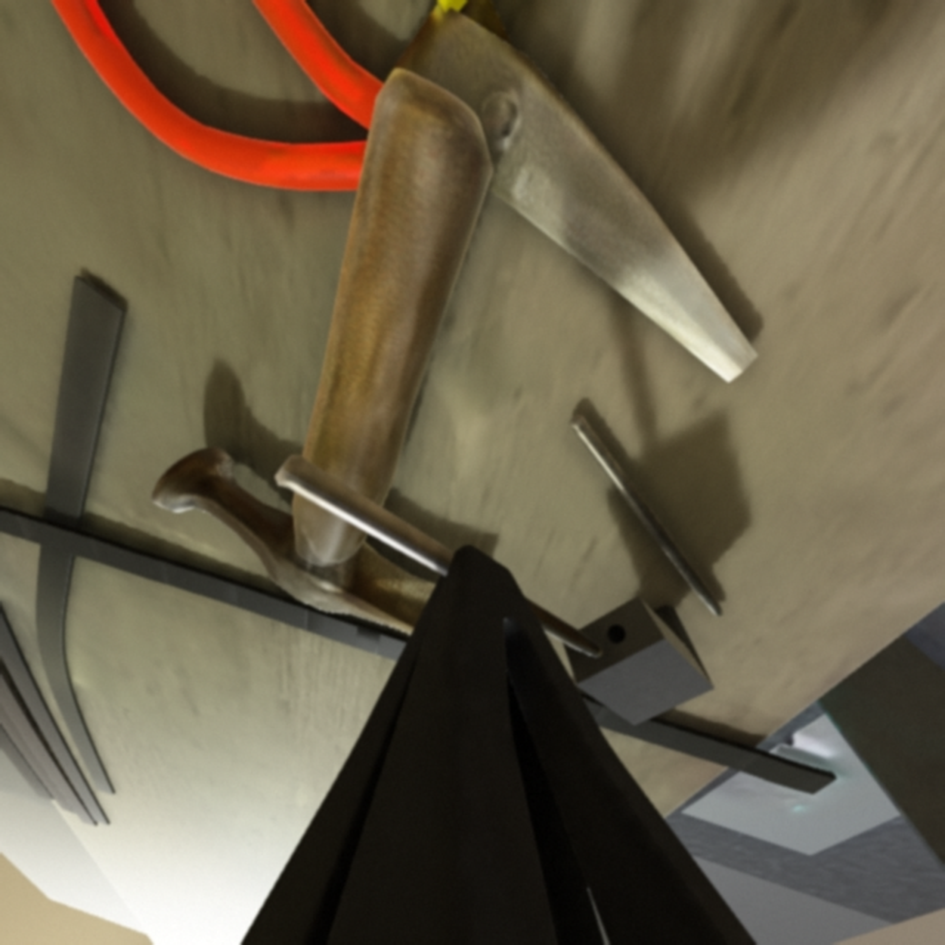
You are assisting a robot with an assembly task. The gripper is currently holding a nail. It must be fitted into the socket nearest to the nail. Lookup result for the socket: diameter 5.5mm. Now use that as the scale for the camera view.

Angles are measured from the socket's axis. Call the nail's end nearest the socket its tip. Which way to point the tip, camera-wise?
Toward the camera.

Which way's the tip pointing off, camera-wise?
Away from the camera.

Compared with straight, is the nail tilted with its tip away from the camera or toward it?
It's tilted with its tip away from the camera.

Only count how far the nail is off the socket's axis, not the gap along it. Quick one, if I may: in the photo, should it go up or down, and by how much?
Up, 7.4 mm

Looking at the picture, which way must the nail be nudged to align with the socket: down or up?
Up

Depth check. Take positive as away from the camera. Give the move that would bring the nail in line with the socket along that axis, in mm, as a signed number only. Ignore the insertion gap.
-1.1

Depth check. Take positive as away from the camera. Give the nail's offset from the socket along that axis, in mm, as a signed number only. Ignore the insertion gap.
+1.1

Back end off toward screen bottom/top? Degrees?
Toward screen bottom, 4°

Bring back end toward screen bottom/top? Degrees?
Toward screen top, 4°
